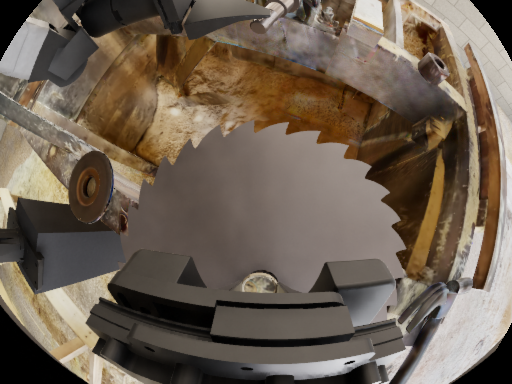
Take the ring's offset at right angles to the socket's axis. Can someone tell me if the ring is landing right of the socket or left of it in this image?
It's landing left of it.
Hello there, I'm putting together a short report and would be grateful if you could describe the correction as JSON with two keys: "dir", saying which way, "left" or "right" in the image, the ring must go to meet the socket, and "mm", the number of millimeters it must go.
{"dir": "right", "mm": 2}
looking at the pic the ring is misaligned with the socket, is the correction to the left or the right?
to the right
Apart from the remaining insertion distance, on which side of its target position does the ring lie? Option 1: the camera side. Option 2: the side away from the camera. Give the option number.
1
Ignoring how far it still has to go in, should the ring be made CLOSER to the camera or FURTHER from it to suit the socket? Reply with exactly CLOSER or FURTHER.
FURTHER
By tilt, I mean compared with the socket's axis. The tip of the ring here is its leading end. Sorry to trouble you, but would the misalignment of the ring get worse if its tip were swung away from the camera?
No
